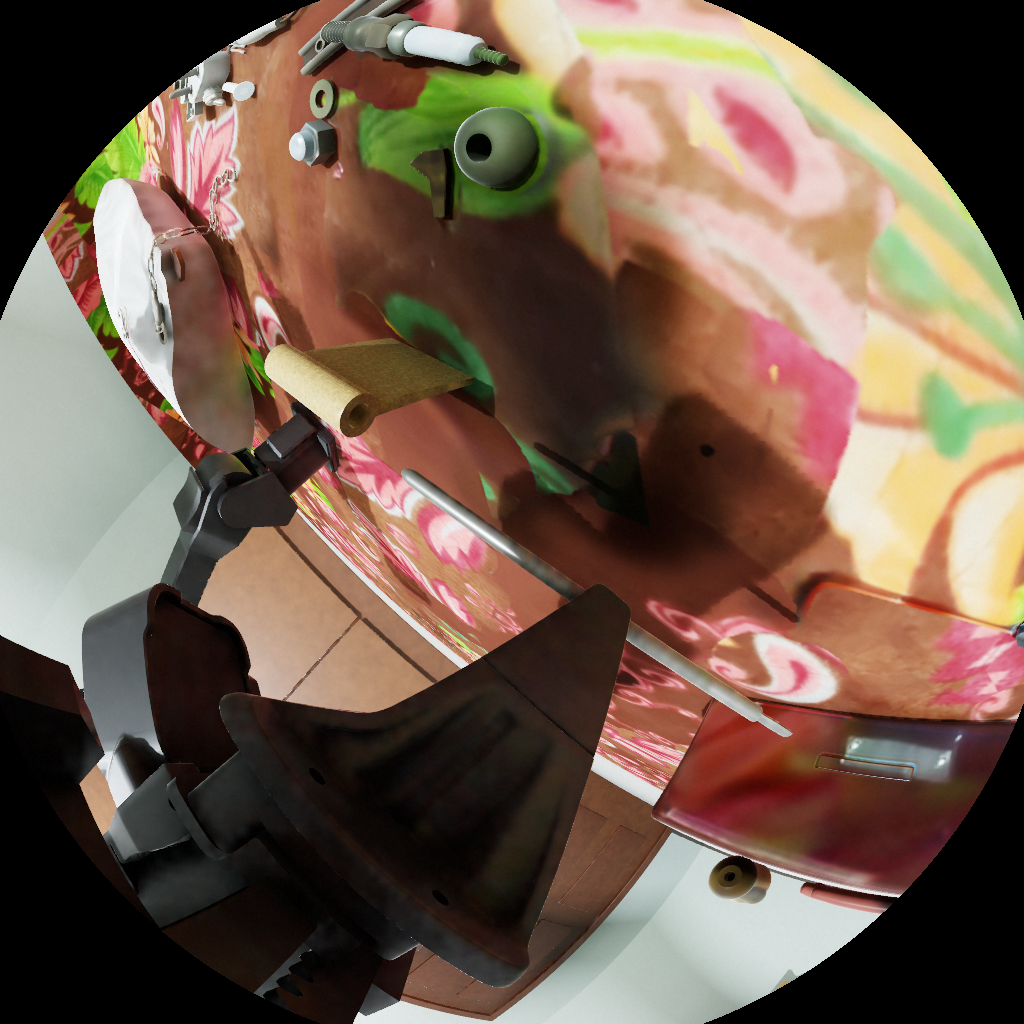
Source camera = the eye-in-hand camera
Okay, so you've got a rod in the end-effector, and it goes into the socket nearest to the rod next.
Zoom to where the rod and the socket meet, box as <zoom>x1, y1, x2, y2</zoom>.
<zoom>310, 360, 510, 560</zoom>
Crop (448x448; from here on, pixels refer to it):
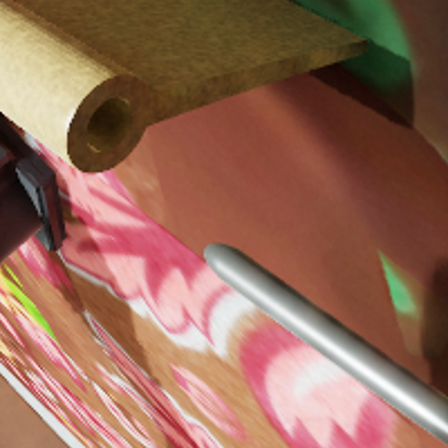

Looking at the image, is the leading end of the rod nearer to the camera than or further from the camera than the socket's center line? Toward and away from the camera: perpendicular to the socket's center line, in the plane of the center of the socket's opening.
further

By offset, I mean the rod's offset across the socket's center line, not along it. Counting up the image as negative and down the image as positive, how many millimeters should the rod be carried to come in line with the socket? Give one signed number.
-5.8 mm

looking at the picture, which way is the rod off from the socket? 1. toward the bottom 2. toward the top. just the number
1

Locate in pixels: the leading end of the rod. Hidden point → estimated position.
(208, 248)

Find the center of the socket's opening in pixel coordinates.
(109, 125)

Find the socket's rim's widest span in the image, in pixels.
61

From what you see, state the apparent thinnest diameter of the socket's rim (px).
39

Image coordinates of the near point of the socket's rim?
(93, 112)

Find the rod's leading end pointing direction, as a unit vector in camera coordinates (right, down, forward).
[-0.80, -0.54, 0.26]

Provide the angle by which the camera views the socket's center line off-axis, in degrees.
48

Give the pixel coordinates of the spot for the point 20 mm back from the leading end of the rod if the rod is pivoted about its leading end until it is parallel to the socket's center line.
(322, 331)

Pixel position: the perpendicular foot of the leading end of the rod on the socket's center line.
(212, 195)

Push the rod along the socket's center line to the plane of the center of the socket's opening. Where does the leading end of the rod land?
(109, 175)
